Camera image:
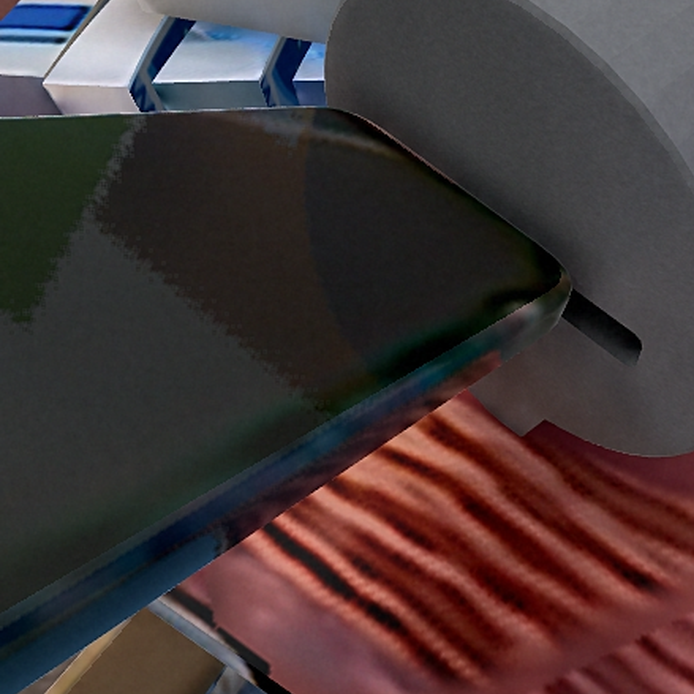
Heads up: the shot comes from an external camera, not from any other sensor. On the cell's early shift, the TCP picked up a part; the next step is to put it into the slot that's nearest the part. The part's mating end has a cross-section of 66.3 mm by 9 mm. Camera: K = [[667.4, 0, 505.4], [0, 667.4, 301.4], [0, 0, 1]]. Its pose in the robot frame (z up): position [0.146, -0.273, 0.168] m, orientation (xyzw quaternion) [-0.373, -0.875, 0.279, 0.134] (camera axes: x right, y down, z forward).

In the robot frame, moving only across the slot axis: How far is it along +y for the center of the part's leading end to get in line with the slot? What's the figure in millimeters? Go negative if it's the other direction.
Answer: 9.8

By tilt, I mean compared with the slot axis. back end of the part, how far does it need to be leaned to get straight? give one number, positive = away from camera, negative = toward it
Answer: +21°

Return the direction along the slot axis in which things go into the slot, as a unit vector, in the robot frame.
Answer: [-1.00, 0.00, 0.00]

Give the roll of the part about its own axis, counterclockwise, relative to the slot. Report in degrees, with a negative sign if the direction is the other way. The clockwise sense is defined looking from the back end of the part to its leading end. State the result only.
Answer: -1

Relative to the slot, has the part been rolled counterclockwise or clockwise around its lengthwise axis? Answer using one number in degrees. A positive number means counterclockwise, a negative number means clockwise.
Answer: -1

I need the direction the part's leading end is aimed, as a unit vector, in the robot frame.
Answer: [-0.91, -0.01, -0.42]

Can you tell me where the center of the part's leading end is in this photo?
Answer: (454, 201)

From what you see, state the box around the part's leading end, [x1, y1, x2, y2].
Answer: [355, 111, 574, 303]

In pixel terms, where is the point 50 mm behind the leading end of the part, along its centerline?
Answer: (201, 267)

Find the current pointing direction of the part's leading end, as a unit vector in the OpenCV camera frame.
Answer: [0.60, -0.28, 0.74]

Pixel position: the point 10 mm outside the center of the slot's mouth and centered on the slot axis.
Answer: (459, 280)

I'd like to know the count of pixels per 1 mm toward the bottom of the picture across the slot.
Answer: 5.2

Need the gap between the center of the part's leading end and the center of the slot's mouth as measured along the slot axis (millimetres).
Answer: 1.6 mm

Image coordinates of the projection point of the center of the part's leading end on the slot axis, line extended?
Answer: (491, 255)

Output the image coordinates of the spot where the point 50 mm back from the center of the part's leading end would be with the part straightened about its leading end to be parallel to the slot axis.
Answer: (219, 367)

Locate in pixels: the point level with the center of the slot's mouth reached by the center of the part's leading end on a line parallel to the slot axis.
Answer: (460, 197)
